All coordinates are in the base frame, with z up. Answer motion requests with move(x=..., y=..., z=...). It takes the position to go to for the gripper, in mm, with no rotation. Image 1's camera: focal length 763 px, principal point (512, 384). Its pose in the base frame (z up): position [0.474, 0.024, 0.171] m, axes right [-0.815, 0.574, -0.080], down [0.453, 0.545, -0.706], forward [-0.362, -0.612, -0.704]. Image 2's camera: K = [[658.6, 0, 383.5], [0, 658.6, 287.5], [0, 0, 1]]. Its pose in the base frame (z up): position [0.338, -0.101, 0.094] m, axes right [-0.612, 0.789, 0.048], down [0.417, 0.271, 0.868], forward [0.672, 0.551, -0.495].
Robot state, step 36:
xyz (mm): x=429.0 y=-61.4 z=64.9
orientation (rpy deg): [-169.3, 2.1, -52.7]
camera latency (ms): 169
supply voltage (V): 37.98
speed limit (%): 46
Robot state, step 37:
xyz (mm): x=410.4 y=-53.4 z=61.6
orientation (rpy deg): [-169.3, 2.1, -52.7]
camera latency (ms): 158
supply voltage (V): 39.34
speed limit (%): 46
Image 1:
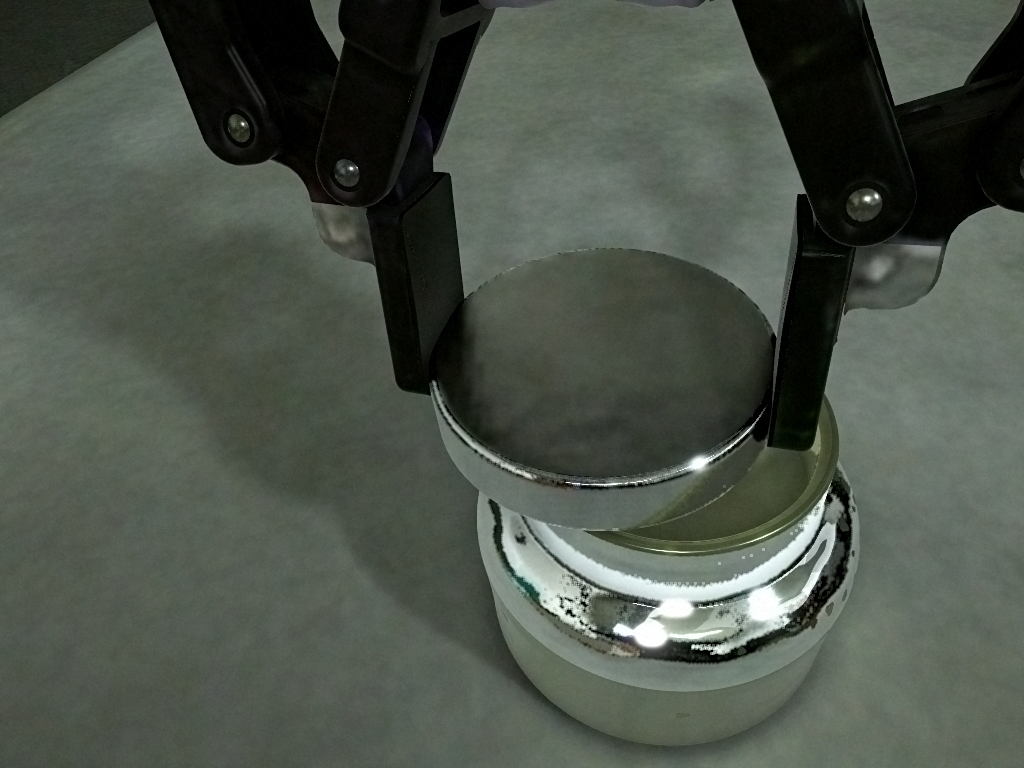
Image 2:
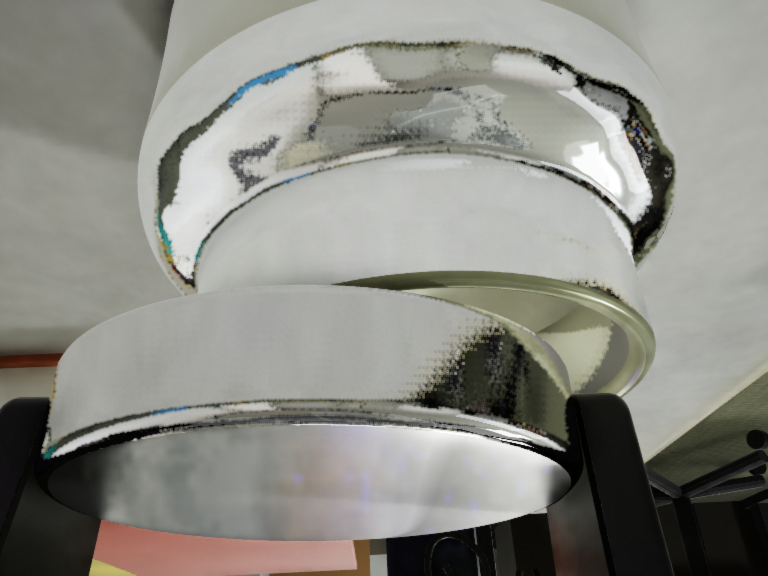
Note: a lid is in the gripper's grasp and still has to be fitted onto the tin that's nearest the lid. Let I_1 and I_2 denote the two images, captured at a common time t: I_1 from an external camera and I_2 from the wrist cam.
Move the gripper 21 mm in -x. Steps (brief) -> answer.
Now at x=410.4 y=-53.4 z=61.6
Move by x=-21.0 y=0.0 z=0.0
x: 410.4 - 21.0 = 389.4
y: -53.4 + 0.0 = -53.4
z: 61.6 + 0.0 = 61.6
=> move(x=389.4, y=-53.4, z=61.6)
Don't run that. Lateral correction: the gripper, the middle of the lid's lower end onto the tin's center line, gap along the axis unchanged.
move(x=403.2, y=-41.9, z=61.6)
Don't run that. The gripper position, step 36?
x=429.0 y=-61.4 z=64.9
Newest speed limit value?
46%
